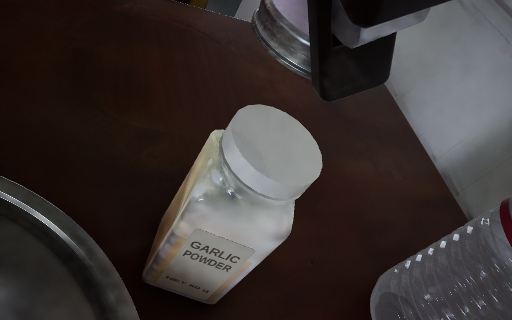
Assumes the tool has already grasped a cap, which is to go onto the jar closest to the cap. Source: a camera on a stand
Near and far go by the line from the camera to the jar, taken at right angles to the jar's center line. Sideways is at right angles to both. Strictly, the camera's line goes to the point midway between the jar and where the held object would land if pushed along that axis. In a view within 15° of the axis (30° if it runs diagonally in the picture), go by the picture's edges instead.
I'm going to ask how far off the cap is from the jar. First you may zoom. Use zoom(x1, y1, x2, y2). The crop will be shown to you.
zoom(140, 0, 410, 270)
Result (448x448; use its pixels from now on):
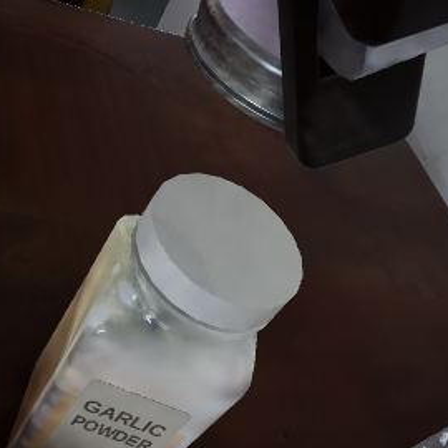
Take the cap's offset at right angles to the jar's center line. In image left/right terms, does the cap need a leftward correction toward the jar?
No
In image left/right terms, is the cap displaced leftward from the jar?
Yes
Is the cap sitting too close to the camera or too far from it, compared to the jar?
Too far
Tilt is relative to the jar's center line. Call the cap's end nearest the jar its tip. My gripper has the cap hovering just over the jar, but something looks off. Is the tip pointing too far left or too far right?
Too far right.
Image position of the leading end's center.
(287, 74)
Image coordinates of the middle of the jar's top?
(230, 236)
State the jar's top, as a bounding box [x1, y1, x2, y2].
[151, 173, 302, 308]
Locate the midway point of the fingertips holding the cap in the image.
(296, 73)
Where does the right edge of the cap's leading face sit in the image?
(384, 132)
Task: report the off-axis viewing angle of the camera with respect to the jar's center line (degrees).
52.0
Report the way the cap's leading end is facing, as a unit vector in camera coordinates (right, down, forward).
[-0.35, 0.64, 0.68]
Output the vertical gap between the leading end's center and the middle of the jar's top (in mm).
34.1
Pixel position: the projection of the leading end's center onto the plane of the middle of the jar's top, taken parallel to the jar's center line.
(208, 189)
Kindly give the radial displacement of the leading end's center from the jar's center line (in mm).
14.1
